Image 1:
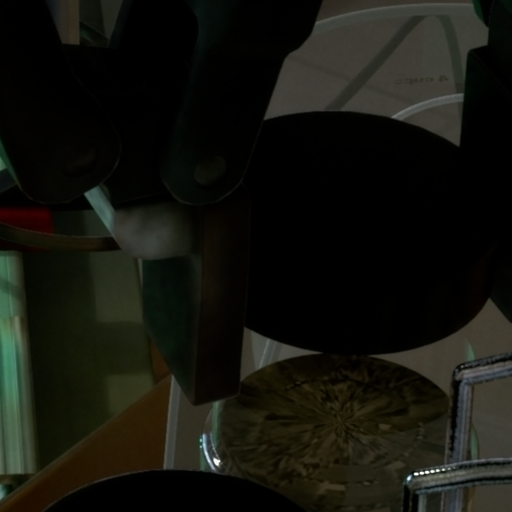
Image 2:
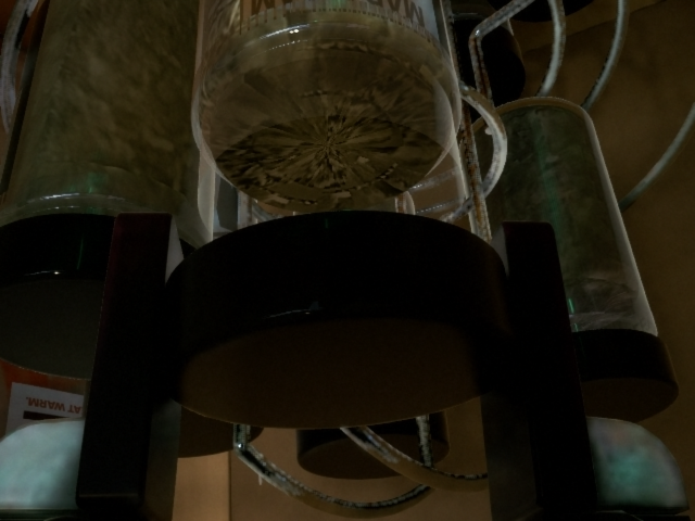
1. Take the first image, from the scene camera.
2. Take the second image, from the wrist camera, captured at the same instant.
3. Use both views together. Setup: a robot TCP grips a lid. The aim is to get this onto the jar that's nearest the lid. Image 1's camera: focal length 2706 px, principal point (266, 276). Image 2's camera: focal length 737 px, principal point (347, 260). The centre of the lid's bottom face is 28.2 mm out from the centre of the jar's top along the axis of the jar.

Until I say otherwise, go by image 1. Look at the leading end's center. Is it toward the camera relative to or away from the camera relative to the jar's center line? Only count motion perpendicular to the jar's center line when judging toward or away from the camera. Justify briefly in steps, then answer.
Image 1: leading end at (341, 261), jar at (340, 422)
Image 2: leading end at (336, 296), jar at (328, 145)
Let g be the gap along the axis, d the offset away from image 1's camera, and s the offset to the right in image 1
s ≈ -1.3 mm
In image 1 it looks 23.7 mm out along the axis: 0.8 g + 0.59 d = 23.7
In image 2 it looks 20.1 mm out along the axis: 0.76 g - 0.55 d + 0.35 s = 20.1
Solving: g = 28.3 mm, d = 1.8 mm
So: away

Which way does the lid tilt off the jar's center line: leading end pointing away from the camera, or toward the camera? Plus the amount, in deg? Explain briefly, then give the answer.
Leading end at (341, 261)
10 mm back along its center line: (347, 206)
If it were straight, that would be at (344, 203)
The difference has a component of 2.1 px toward the camera
At about 3.62 px/mm, that's 2.1 / 3.62 = 0.6 mm
Its back end leans asin(0.6 / 10) = 3° that way, so its leading end points away from the camera
So: away, 3°

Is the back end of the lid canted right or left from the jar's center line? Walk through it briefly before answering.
Leading end at (341, 261)
10 mm back along its center line: (347, 206)
If it were straight, that would be at (344, 203)
The difference has a component of 3.3 px right
At about 6.87 px/mm, that's 3.3 / 6.87 = 0.5 mm
Its back end leans asin(0.5 / 10) = 3° that way, so its leading end points left
So: right
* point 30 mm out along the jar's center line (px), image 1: (350, 257)
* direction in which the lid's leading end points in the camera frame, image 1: [-0.08, 0.80, 0.60]
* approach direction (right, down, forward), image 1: [-0.03, 0.83, 0.55]
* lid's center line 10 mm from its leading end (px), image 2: (341, 366)
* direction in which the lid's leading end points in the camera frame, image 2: [-0.07, -0.89, 0.46]
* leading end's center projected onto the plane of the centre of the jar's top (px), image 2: (326, 137)
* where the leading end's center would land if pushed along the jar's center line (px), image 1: (332, 415)
